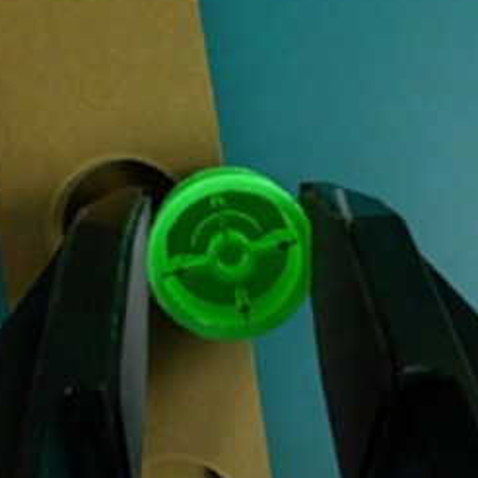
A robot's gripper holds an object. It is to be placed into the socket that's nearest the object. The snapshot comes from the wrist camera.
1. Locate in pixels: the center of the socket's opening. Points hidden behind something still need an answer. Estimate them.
(121, 231)
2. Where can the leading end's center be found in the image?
(226, 240)
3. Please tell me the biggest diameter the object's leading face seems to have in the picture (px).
148 px
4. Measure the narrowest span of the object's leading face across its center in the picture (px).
144 px
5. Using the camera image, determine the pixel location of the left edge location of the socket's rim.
(51, 230)
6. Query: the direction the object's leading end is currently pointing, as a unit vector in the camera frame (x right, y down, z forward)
[-0.02, -0.06, 1.00]
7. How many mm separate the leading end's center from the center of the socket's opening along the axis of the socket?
Hard to tell when looking along the axis: roughly 0 to 12 mm. A side view would help.
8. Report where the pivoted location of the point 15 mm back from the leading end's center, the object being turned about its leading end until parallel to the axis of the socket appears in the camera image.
(229, 251)
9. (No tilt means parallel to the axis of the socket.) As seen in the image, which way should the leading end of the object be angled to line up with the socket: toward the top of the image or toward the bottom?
bottom
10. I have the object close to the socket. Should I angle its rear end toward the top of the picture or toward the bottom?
Top
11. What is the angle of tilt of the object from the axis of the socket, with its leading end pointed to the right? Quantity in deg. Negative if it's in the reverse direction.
-1
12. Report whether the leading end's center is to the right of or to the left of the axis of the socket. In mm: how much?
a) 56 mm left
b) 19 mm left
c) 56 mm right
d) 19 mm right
d
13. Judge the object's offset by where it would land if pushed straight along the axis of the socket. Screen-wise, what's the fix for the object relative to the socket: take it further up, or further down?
Take it further up on the screen.
